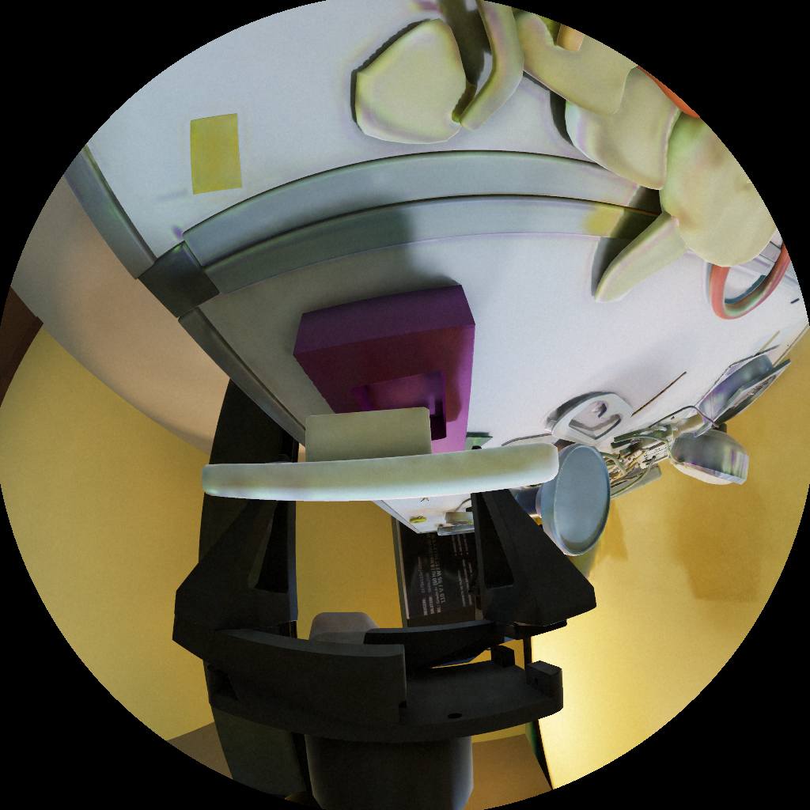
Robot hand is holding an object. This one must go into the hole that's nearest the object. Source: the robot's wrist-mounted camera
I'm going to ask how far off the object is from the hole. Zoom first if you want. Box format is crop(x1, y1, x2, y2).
crop(120, 110, 560, 550)
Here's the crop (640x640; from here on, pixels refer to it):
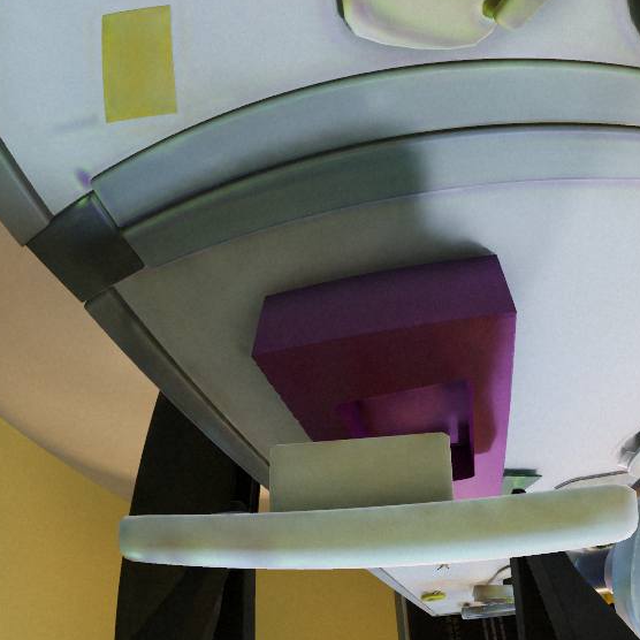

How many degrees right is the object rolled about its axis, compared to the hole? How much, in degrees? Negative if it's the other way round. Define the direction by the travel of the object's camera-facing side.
7

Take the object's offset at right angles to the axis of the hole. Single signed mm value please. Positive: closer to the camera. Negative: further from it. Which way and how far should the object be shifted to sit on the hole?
-20.6

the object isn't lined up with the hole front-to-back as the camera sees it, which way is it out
forward, toward the camera

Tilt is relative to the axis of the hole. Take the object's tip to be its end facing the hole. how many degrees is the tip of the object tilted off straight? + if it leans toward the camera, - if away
+12°

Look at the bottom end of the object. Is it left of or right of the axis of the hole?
Left

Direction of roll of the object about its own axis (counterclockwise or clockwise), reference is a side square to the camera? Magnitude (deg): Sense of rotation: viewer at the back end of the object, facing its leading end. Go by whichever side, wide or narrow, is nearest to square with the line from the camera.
Counterclockwise, 6°
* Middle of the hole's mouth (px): (418, 448)
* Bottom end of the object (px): (372, 468)
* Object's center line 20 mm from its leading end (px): (376, 548)
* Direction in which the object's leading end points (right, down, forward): [-0.06, -0.95, 0.31]
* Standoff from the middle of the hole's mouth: 15.6 mm
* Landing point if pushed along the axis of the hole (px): (371, 415)
